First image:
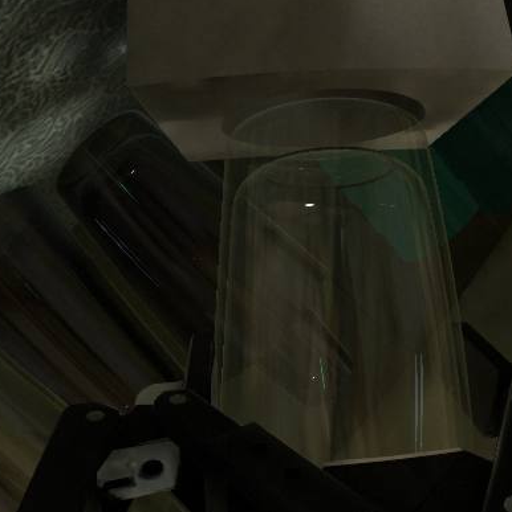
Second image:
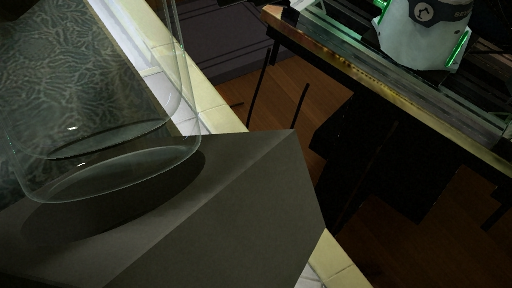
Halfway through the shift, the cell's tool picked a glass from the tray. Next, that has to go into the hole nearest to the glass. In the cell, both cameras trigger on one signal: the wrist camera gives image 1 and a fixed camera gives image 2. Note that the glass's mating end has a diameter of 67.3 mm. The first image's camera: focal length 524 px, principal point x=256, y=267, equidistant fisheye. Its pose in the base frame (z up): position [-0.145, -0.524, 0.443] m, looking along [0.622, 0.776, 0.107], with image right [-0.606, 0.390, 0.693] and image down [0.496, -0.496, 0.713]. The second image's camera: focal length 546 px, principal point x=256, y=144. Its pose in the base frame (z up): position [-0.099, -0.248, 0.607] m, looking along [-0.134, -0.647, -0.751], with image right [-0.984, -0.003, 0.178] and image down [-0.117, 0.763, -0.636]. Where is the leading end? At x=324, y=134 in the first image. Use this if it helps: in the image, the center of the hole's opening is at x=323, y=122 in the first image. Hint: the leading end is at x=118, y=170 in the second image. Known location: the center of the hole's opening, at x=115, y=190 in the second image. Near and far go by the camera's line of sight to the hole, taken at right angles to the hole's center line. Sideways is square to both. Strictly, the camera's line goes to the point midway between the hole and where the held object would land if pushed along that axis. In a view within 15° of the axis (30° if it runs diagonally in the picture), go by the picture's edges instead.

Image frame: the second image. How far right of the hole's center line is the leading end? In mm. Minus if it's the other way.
3.9
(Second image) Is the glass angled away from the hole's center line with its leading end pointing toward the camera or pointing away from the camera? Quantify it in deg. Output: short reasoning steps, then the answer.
If it were straight, the glass would be seen about 74° from end-on
It's seen about 78° from end-on
Its tail end leans 78 - 74 = 4° away from the camera, so its leading end points toward the camera
So: 4° toward
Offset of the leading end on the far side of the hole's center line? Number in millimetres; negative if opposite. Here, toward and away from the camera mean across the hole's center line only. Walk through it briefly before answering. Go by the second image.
The second image: leading end at x=118, y=170, hole at x=115, y=190
The first image: leading end at x=324, y=134, hole at x=323, y=122
Let g be the gap along the axis, d the offset away from the second image's camera, and s the offset to the right in the second image
s ≈ 3.9 mm
In the second image it looks 5.9 mm out along the axis: 0.95 g + 0.3 d = 5.9
In the first image it looks 0.1 mm across the axis (right is positive): -0.79 d + 0.62 s = 0.1
Solving: g = 5.3 mm, d = 2.9 mm
So: 2.9
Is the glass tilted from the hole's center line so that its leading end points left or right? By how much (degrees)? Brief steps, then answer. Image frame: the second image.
Leading end at x=118, y=170
50 mm back along its center line: x=72, y=33
If it were straight, that would be at x=59, y=37
The difference has a component of 13.7 px right
At about 3.08 px/mm, that's 13.7 / 3.08 = 4.4 mm
Its tail end leans asin(4.4 / 50) = 5° that way, so its leading end points left
So: 5° left
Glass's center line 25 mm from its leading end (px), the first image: x=330, y=209
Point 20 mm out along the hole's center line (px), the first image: x=328, y=181
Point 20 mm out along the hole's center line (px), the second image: x=92, y=140
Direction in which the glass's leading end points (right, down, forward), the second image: [0.25, 0.94, 0.22]
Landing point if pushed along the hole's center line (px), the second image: x=124, y=183
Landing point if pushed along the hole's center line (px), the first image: x=323, y=118
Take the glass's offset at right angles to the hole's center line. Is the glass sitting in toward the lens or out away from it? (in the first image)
in
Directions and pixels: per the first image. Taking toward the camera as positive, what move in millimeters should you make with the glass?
-4.9 mm
